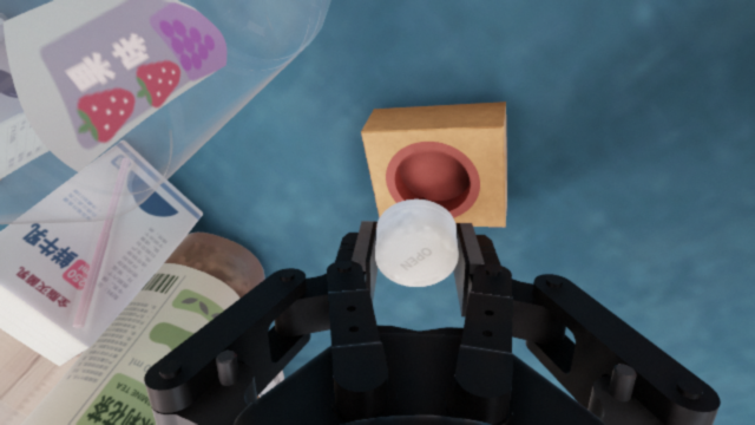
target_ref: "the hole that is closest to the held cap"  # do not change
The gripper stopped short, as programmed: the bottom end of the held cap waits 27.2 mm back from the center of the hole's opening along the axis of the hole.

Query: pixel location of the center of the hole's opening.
(431, 183)
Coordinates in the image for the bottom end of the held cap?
(416, 231)
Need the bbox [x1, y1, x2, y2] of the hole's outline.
[394, 150, 470, 213]
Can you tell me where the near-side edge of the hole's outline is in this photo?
(440, 151)
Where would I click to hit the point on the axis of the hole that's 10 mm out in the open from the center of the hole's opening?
(428, 196)
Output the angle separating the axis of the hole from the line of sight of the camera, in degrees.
35
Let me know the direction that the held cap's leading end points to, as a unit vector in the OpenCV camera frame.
[0.06, -0.60, 0.80]
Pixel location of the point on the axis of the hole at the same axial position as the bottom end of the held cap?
(421, 220)
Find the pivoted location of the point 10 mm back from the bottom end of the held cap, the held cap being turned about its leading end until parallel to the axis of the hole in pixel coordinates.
(411, 247)
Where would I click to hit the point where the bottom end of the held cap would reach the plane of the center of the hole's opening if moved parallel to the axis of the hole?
(426, 193)
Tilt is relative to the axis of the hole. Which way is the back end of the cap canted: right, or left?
It's canted right.
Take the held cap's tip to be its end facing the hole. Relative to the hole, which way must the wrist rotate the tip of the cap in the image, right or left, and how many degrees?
Right, 11 degrees
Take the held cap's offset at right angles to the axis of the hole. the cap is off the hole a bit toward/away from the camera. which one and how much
away, 6.4 mm
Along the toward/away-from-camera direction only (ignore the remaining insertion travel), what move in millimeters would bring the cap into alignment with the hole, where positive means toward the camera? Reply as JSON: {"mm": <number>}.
{"mm": 6.4}
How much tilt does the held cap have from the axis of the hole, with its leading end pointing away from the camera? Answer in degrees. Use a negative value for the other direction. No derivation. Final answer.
3
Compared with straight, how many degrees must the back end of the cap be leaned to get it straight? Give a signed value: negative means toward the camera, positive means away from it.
+3°
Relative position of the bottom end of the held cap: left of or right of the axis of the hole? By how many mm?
0.8 mm left
